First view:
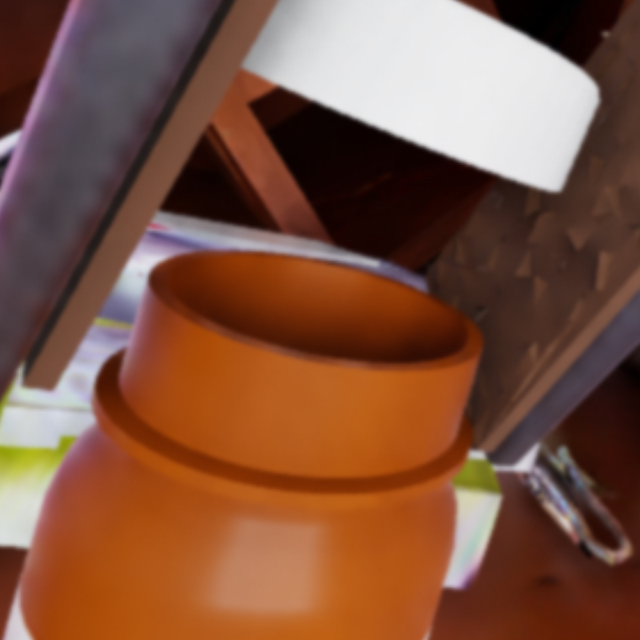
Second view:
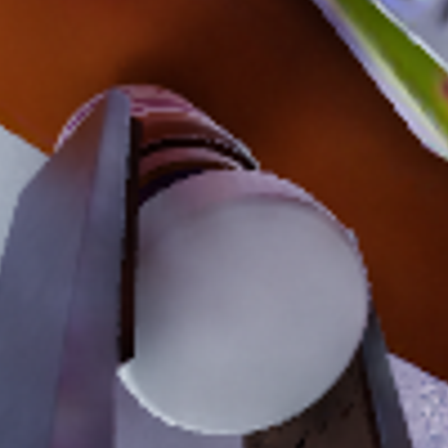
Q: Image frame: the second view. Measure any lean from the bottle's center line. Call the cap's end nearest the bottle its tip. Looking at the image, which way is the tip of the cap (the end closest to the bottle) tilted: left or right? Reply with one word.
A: left
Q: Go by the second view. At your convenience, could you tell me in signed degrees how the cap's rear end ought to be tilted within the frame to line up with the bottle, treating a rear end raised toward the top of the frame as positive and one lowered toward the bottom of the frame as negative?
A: +5.6°
